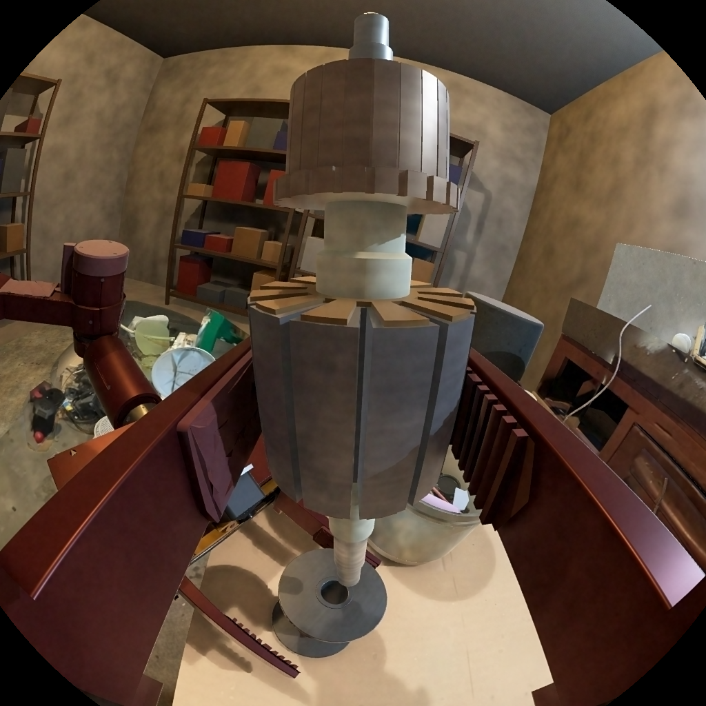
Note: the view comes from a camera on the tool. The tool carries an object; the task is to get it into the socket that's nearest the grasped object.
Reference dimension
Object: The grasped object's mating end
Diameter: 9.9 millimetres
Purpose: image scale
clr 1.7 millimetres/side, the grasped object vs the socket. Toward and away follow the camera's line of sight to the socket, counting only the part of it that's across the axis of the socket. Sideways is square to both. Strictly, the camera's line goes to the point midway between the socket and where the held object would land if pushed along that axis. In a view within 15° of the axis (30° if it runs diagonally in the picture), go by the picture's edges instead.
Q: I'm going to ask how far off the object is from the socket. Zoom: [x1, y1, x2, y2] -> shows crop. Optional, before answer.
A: [290, 520, 390, 620]
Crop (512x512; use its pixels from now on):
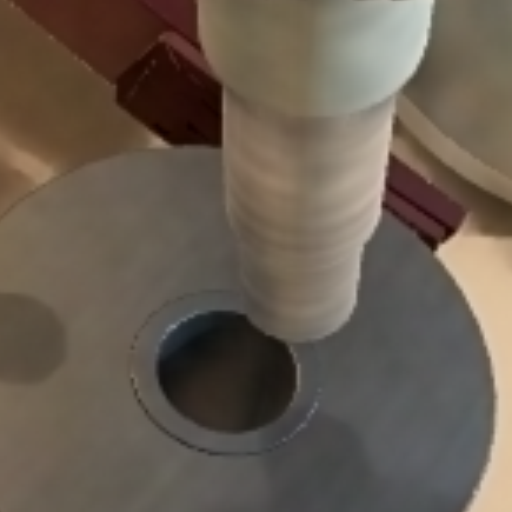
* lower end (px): (297, 297)
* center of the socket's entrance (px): (227, 370)
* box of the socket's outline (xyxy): [157, 311, 296, 431]
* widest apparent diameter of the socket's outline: 141 px
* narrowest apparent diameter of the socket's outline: 118 px
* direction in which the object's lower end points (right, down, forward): [-0.03, 0.92, 0.38]
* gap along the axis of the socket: 21.9 mm
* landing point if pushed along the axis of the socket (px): (242, 376)
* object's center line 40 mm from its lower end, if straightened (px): (440, 77)
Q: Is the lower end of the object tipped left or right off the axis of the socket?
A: right
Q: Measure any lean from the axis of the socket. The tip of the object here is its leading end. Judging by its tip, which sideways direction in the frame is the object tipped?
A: Right
